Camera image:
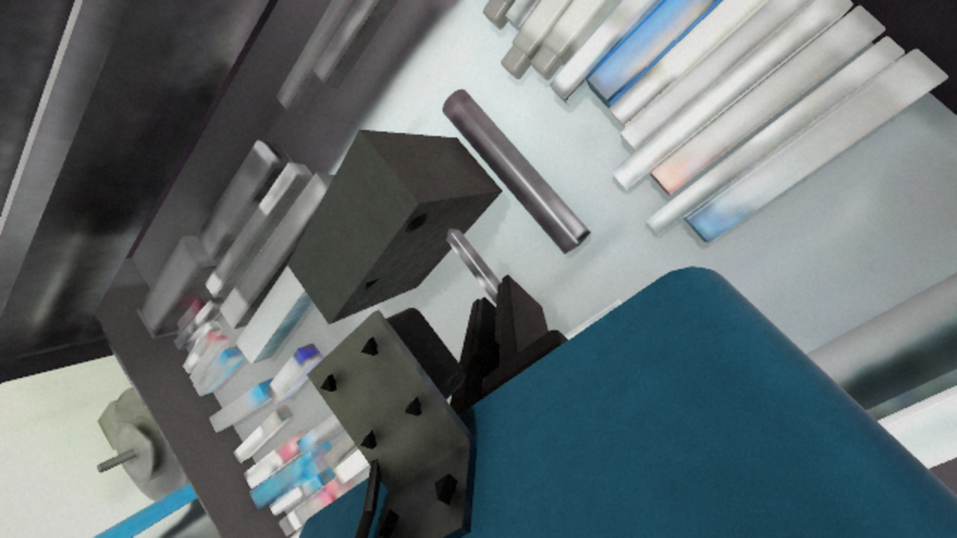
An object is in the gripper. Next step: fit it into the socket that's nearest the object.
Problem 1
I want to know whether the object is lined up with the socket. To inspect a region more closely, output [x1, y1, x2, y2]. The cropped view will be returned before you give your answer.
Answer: [350, 170, 500, 320]
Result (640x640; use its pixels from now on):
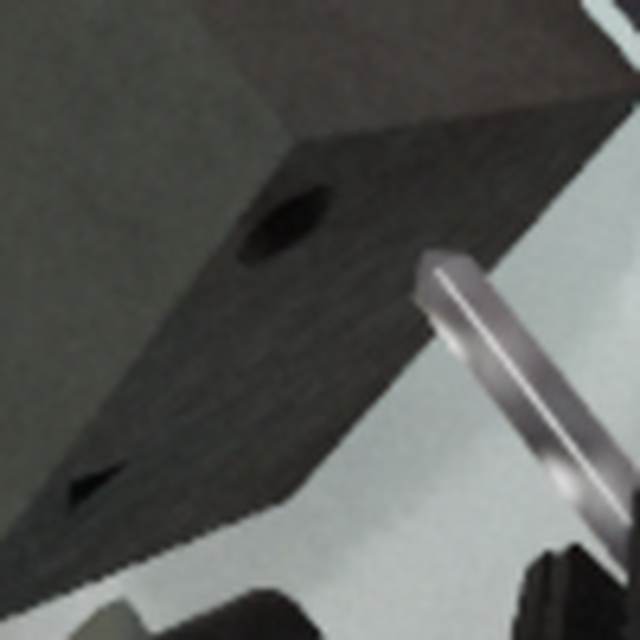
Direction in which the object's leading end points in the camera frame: [-0.60, -0.78, 0.16]
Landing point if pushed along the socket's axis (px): [357, 171]
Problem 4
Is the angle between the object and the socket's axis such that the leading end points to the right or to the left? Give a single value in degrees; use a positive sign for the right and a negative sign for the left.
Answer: 1
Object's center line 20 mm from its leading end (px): [530, 391]
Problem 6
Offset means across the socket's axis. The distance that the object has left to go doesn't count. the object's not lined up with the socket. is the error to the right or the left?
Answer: to the right
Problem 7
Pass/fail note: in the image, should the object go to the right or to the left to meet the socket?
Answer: To the left
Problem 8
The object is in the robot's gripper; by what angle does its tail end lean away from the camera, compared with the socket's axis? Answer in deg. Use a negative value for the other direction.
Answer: 1
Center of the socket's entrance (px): [287, 226]
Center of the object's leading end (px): [424, 253]
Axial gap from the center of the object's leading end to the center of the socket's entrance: 12.6 mm
